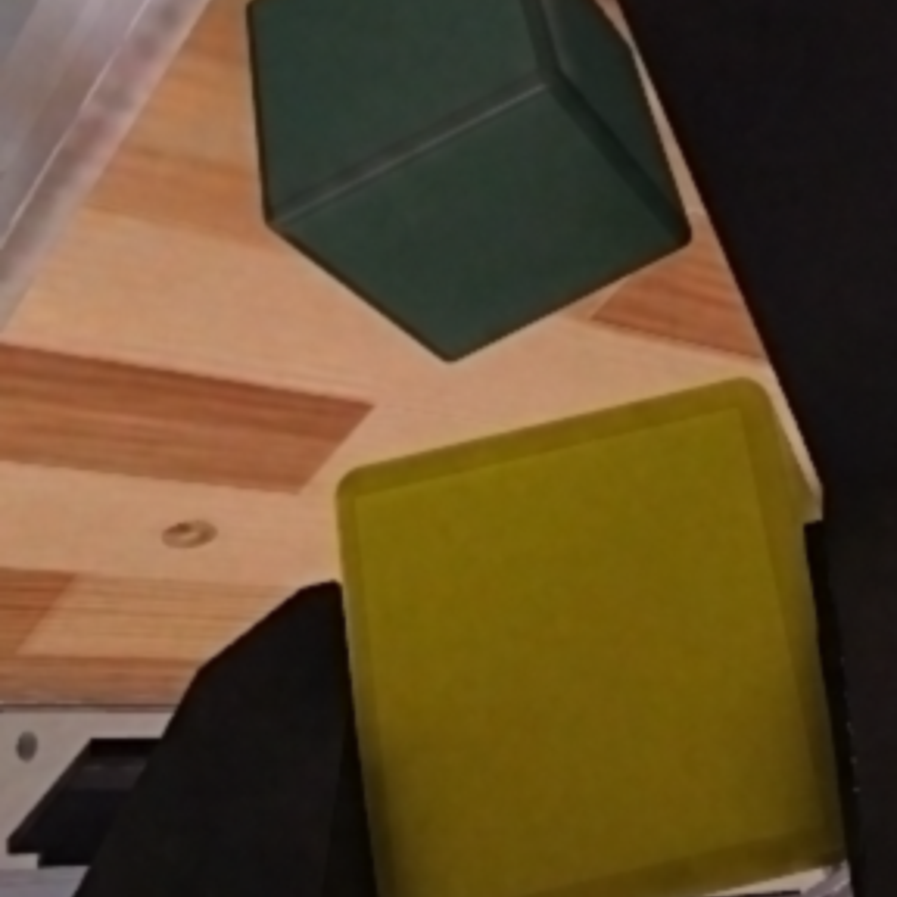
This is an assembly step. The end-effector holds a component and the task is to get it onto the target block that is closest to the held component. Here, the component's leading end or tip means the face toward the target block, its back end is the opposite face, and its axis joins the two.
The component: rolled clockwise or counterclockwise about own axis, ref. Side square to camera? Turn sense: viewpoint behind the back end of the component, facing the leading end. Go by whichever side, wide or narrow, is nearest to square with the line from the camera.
counterclockwise

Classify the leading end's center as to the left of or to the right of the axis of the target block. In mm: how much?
6.1 mm right

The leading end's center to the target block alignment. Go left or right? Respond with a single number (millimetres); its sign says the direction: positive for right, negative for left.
-6.1

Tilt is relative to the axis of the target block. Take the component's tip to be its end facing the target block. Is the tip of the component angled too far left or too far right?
Too far right

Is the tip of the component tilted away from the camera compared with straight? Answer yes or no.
no

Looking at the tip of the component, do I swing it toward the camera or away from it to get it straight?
Away

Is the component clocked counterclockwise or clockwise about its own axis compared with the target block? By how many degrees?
11.9° clockwise

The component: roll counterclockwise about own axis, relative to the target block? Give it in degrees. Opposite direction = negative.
-11.9

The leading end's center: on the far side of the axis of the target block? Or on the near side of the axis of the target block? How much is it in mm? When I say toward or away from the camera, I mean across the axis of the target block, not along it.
4.1 mm to the far side

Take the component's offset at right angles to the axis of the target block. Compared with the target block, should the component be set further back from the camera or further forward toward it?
Further forward
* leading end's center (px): [630, 484]
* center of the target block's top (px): [496, 238]
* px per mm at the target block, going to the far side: 7.0
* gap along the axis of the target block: 25.9 mm
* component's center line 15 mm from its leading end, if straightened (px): [674, 652]
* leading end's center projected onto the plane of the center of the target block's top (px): [567, 250]
